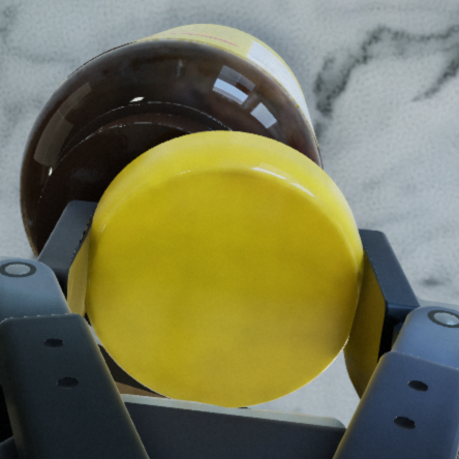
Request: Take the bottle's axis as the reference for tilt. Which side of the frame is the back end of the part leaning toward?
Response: Right

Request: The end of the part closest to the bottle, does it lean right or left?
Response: It leans left.

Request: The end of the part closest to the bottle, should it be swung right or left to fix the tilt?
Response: It should be swung right.

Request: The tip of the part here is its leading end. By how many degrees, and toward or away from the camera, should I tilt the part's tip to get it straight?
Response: 8 degrees, away from the camera.

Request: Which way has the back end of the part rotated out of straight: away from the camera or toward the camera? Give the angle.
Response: Away from the camera, 8°

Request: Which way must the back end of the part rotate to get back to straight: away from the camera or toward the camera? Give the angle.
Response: Toward the camera, 8°

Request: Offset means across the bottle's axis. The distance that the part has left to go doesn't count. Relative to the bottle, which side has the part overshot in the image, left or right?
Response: Right
